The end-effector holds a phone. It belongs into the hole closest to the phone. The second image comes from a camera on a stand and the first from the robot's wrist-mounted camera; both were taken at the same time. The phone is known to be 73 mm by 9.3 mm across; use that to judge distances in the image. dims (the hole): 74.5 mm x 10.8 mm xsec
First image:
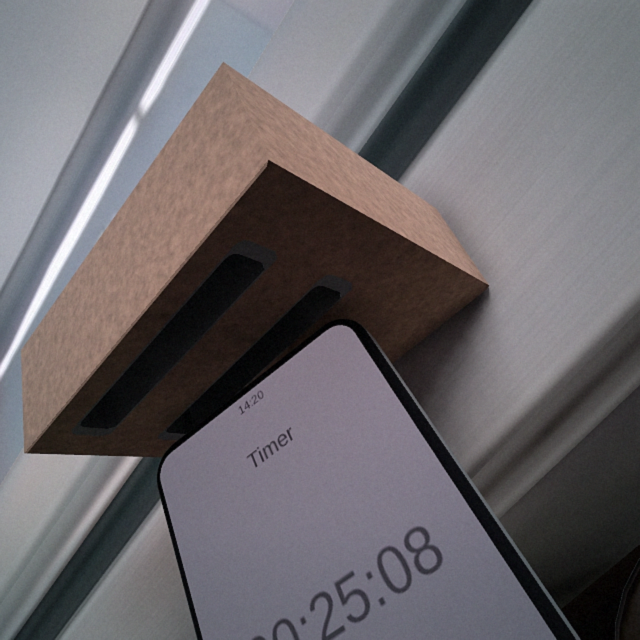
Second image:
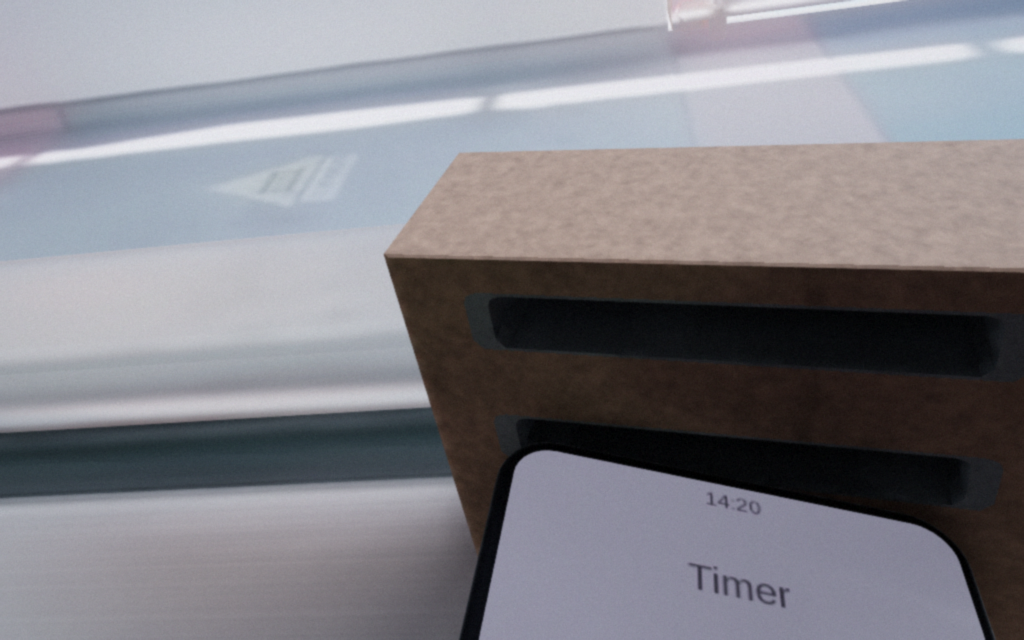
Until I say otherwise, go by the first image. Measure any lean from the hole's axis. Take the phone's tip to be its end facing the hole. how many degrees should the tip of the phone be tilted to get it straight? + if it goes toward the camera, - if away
+6°
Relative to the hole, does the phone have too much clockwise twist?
Yes.
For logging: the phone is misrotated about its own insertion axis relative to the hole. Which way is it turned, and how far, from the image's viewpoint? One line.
clockwise 17 degrees
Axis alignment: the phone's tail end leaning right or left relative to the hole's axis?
Right
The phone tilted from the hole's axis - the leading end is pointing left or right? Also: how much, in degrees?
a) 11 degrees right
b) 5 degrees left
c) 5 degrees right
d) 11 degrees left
b
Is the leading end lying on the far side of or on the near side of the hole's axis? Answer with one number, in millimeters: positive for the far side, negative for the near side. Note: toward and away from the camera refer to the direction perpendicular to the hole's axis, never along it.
-0.8
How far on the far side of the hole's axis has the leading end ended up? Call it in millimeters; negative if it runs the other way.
-0.8
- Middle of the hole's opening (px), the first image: (246, 369)
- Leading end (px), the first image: (253, 390)
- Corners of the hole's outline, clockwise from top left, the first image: (163, 432), (317, 283), (344, 294), (191, 434)
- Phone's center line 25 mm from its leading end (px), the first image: (286, 464)
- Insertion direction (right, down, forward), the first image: [-0.33, -0.77, 0.55]
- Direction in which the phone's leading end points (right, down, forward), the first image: [-0.41, -0.67, 0.61]
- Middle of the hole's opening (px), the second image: (723, 458)
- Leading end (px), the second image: (722, 492)
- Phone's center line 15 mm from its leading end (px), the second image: (726, 568)
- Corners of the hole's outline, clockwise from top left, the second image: (513, 417), (973, 459), (962, 506), (523, 458)
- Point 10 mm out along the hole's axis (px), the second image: (717, 504)
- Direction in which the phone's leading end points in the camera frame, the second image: [0.16, -0.60, 0.78]
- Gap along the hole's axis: 7.8 mm
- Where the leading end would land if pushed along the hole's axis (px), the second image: (726, 456)
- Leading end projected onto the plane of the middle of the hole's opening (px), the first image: (246, 367)
